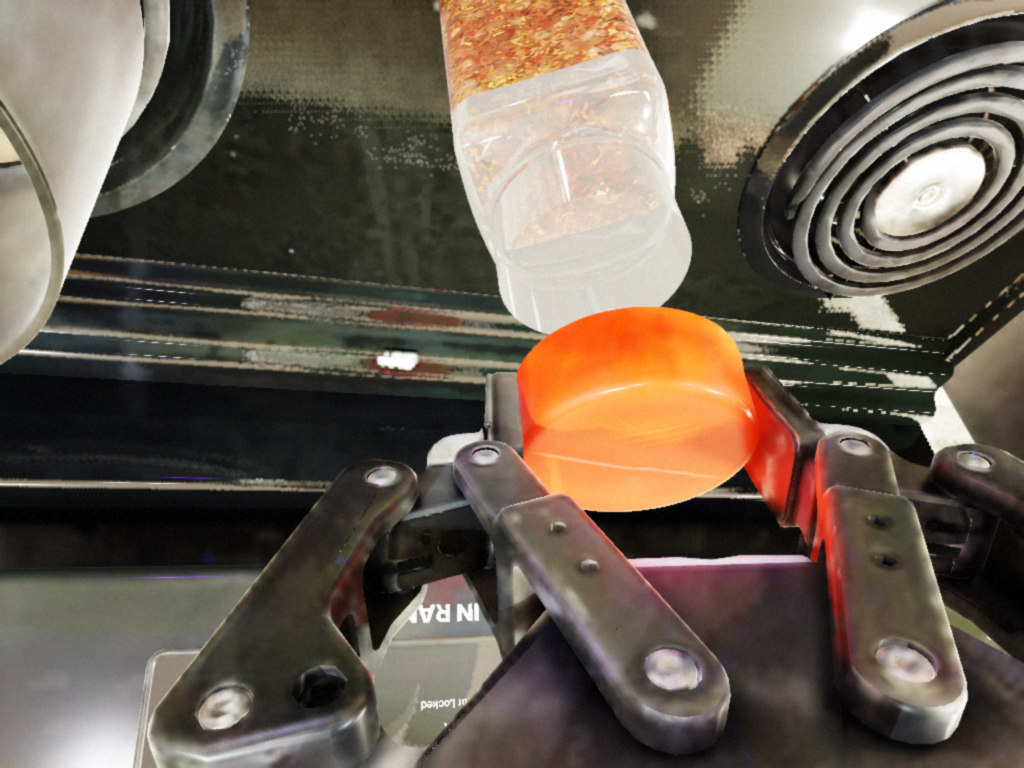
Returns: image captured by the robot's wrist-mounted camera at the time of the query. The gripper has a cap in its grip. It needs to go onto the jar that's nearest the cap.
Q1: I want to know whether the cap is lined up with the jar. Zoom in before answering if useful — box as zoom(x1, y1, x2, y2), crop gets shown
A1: zoom(340, 150, 820, 630)
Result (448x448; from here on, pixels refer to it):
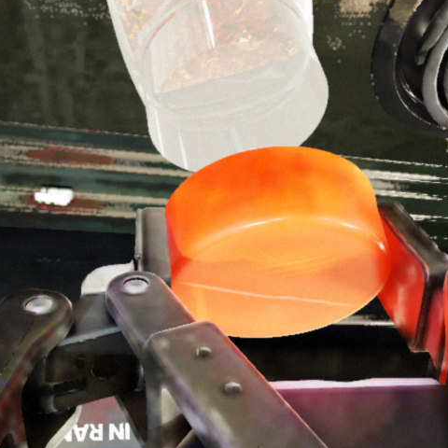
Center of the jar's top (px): [238, 115]
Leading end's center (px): [265, 217]
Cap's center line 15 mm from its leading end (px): [273, 264]
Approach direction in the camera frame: [-0.11, -0.80, 0.59]
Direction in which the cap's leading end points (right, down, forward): [-0.03, -0.79, 0.61]
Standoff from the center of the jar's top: 27.3 mm
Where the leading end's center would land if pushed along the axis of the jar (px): [245, 143]
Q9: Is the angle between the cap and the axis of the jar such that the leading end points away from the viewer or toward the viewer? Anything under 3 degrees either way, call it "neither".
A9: neither
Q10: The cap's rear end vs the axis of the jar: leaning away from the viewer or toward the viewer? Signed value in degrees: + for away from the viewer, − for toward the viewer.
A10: -2
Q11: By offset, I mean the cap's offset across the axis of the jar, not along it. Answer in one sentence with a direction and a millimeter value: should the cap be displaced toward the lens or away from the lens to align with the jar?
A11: It should be displaced 12.0 mm toward the lens.
